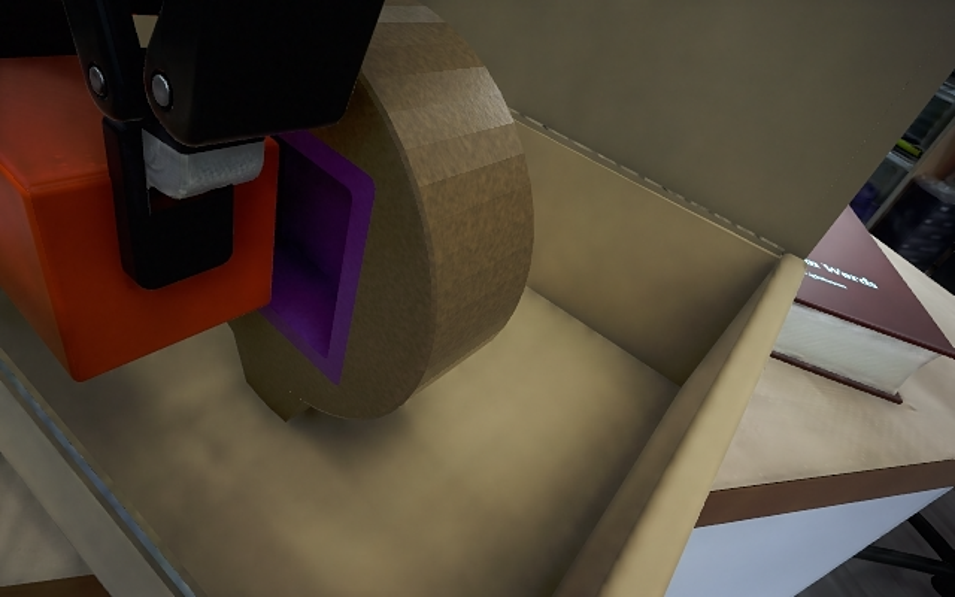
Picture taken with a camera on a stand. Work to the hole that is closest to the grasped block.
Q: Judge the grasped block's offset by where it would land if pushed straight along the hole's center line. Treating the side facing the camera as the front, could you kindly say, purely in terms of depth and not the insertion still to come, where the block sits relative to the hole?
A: Behind it

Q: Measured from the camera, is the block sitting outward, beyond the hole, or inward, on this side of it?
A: Outward

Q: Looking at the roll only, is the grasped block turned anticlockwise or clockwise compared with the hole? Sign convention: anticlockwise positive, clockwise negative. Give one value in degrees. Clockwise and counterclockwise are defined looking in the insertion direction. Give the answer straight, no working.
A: -1

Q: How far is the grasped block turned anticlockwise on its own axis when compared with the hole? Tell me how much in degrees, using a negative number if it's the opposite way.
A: -1

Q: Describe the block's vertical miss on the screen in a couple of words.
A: Too far up

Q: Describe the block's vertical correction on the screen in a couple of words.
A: Move it down

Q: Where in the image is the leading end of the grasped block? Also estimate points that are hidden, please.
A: [220, 183]

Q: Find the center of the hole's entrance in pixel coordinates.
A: [272, 230]

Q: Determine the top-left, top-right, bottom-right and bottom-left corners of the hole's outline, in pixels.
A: [210, 85], [353, 192], [327, 361], [215, 257]

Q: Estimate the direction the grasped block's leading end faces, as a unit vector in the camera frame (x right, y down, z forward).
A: [0.61, -0.37, 0.70]

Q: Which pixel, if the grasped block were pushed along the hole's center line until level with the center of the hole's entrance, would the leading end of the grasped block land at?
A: [224, 182]

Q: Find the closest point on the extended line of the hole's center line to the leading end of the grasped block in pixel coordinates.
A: [268, 232]
